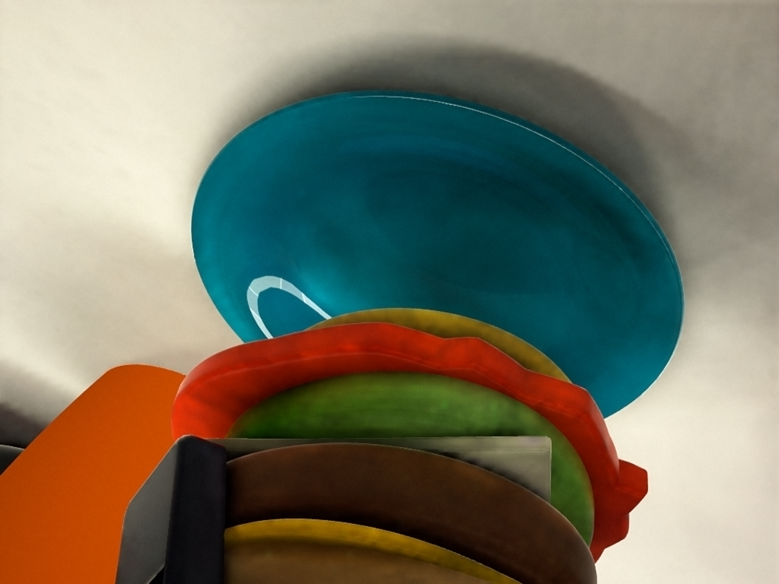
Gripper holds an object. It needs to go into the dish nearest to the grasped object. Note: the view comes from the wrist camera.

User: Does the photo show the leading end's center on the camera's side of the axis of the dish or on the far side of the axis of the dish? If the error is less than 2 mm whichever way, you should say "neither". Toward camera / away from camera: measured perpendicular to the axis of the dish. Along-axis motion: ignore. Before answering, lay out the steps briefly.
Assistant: Leading end at (421, 405), dish at (422, 303)
Gap along the axis ≈ 20.6 mm
Pushed straight in, it lands at (444, 325)
Its miss has a component of 14.8 px away from the camera
Scale that way ≈ 3.14 px/mm
Offset = 14.8 / 3.14 = 4.7 mm
Final answer: far side

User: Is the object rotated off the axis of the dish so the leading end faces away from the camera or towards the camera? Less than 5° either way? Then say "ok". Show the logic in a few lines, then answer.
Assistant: Leading end at (421, 405)
30 mm back along its center line: (396, 554)
If it were straight, that would be at (380, 551)
The difference has a component of 1.2 px towards the camera
At about 2.52 px/mm, that's 1.2 / 2.52 = 0.5 mm
Its back end leans asin(0.5 / 30) = 1° that way, so its leading end points away from the camera
Final answer: ok
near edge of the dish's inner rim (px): (471, 126)
